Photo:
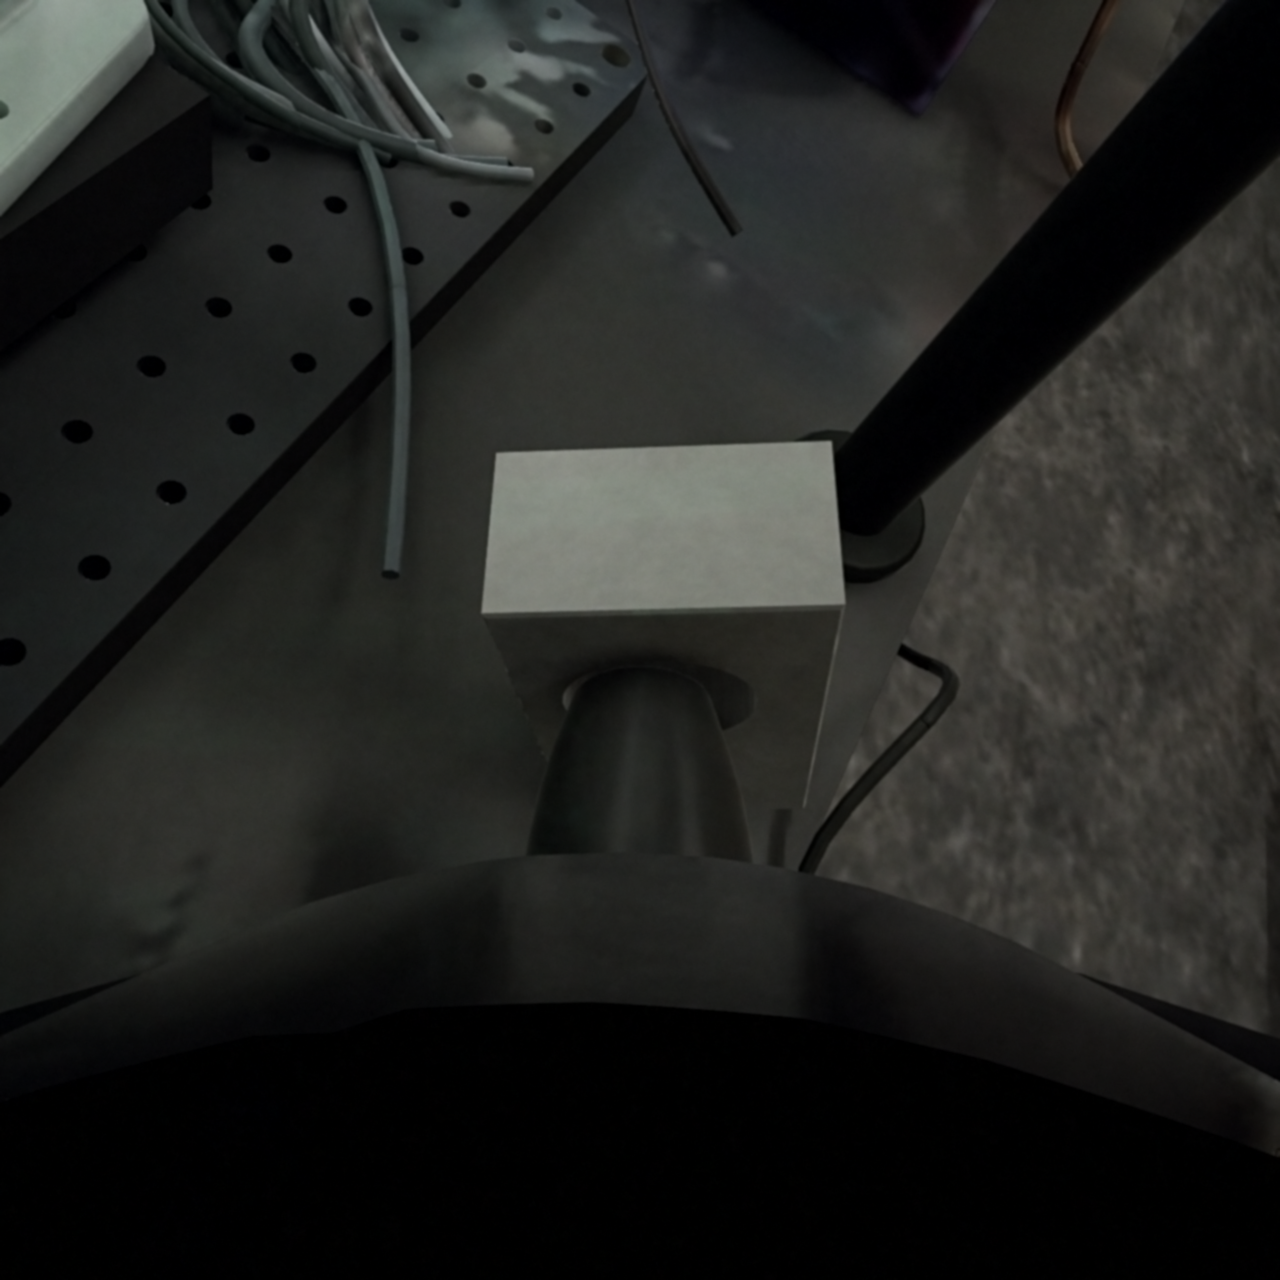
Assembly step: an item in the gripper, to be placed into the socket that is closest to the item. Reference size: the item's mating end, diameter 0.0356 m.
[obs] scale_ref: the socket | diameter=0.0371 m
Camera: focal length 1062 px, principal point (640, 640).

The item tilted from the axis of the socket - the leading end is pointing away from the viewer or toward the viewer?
away

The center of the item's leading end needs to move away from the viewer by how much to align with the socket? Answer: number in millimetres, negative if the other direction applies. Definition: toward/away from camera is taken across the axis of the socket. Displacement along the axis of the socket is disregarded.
9.2

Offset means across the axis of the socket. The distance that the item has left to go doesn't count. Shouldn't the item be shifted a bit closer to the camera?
No

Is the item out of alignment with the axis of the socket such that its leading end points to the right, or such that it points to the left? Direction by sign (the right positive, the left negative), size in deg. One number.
0

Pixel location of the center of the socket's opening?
(660, 703)

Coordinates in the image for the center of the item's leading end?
(641, 695)

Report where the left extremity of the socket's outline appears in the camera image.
(563, 702)

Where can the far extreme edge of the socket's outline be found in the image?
(659, 739)

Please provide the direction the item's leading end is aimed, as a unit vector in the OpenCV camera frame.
[0.01, -0.85, 0.52]

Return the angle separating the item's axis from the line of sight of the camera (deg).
62 deg

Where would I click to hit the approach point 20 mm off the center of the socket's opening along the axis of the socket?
(659, 803)

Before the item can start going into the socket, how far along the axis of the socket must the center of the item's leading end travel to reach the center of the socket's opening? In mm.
2.5 mm

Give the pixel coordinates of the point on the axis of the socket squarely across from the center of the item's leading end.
(660, 715)

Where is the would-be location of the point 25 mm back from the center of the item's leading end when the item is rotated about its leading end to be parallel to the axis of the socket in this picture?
(639, 828)
